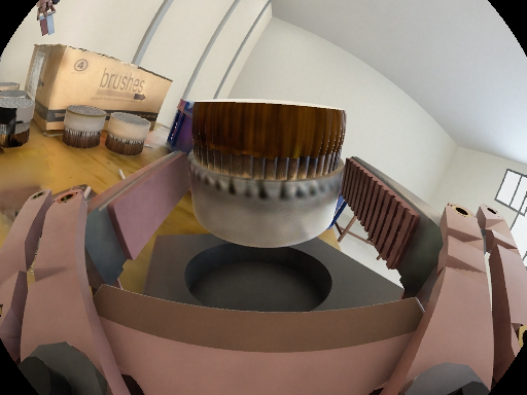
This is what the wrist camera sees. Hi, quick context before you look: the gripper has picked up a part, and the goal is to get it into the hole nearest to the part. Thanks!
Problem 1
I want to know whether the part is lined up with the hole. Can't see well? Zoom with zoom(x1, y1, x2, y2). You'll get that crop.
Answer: zoom(120, 75, 440, 395)
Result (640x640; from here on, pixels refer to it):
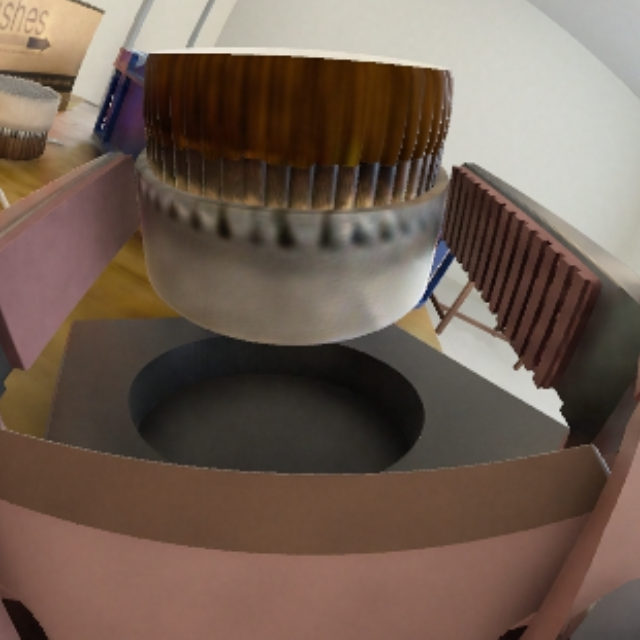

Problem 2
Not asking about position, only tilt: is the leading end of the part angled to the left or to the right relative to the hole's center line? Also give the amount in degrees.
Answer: 0.7° right

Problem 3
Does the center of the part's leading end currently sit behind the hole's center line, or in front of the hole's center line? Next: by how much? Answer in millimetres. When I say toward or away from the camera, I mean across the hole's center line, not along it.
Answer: 13.8 mm behind

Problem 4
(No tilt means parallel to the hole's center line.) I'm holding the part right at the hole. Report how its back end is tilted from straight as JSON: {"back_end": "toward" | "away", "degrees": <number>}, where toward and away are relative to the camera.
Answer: {"back_end": "toward", "degrees": 17.8}

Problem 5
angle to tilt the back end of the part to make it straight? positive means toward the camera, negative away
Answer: -17.8°

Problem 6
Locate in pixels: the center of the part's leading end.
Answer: [287, 252]

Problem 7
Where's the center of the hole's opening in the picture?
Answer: [277, 390]

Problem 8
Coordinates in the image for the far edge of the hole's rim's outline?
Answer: [281, 334]

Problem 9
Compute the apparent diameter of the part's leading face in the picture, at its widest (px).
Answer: 281

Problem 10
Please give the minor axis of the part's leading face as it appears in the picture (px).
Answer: 146

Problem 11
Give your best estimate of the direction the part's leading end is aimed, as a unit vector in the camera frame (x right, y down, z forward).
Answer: [-0.05, 0.88, 0.47]

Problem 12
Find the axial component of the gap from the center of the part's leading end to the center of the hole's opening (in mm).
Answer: 38.3

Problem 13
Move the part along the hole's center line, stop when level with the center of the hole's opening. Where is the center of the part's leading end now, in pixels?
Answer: [279, 368]

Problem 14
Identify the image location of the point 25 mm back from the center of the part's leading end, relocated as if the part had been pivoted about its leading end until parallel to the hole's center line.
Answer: [293, 166]

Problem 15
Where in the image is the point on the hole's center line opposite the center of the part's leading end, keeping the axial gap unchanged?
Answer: [286, 262]
